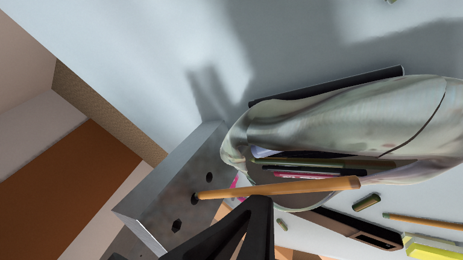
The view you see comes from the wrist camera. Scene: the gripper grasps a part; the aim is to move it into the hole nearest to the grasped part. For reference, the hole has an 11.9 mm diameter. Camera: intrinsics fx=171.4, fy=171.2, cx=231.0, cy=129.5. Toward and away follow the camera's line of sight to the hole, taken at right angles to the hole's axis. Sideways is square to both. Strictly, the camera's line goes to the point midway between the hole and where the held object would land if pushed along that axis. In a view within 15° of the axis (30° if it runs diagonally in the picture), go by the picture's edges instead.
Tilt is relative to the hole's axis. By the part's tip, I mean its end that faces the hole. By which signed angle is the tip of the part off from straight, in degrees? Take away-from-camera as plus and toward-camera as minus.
+9°

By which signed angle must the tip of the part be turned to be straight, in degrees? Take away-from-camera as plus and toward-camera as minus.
-9°

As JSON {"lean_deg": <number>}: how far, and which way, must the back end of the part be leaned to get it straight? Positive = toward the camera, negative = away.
{"lean_deg": -9}

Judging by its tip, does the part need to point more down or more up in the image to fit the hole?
up

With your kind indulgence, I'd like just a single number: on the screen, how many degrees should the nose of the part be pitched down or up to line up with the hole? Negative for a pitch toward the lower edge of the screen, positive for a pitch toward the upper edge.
+10°

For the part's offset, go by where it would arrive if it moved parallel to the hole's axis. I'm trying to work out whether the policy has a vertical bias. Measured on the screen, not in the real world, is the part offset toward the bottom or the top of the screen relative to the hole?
Top

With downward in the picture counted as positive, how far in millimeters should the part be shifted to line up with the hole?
+2.7 mm

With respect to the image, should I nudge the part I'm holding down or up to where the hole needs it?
down
